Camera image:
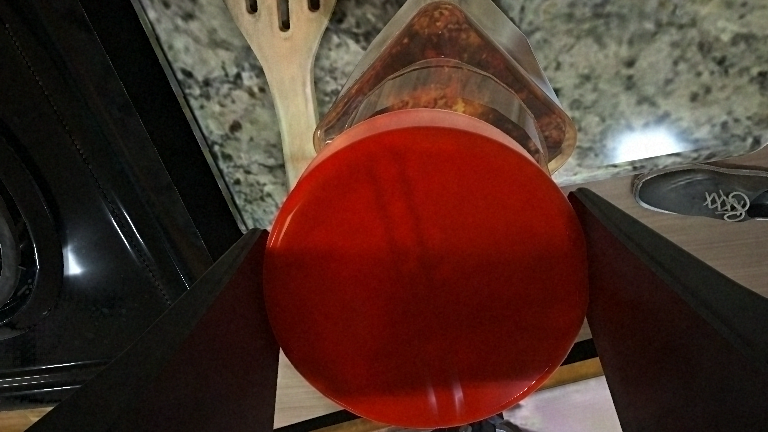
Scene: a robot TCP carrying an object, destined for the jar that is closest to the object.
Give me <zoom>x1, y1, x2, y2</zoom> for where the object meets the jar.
<zoom>290, 0, 700, 410</zoom>
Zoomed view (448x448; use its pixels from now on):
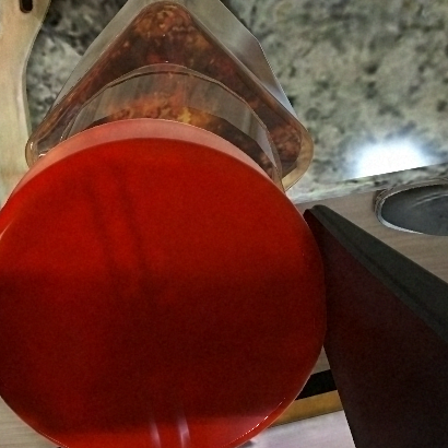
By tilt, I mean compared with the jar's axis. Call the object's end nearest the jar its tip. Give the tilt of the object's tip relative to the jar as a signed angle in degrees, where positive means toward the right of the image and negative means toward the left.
-5°
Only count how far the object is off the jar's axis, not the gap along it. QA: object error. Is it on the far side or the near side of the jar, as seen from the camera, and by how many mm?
Far side, 2.7 mm
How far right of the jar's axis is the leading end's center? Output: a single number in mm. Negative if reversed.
-2.4
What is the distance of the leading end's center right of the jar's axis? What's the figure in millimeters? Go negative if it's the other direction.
-2.4
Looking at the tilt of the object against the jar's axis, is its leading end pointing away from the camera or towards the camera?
away
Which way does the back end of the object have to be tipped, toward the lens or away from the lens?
Away from the lens
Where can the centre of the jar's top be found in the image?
(160, 225)
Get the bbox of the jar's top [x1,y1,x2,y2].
[38, 104, 288, 321]
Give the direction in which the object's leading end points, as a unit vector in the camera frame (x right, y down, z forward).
[0.03, -0.30, 0.95]
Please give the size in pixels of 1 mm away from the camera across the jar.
4.2
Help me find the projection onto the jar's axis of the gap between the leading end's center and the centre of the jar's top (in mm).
13.2 mm
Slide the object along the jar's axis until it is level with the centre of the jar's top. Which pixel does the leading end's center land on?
(147, 235)
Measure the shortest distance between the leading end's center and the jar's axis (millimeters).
3.6 mm
